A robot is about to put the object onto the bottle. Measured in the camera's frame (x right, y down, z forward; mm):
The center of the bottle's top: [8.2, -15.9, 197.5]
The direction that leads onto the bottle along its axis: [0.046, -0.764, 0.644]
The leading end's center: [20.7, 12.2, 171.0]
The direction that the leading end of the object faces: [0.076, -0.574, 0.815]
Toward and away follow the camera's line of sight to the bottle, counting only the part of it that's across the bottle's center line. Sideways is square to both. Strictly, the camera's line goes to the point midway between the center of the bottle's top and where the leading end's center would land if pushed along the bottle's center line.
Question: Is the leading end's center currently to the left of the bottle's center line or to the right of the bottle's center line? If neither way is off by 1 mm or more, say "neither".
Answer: Right
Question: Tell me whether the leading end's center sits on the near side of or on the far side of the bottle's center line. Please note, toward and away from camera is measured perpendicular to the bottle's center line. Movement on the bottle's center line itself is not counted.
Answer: Near side
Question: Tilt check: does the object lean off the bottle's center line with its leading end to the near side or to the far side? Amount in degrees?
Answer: 15 degrees to the far side
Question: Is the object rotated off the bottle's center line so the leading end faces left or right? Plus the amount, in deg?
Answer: 1 degree right
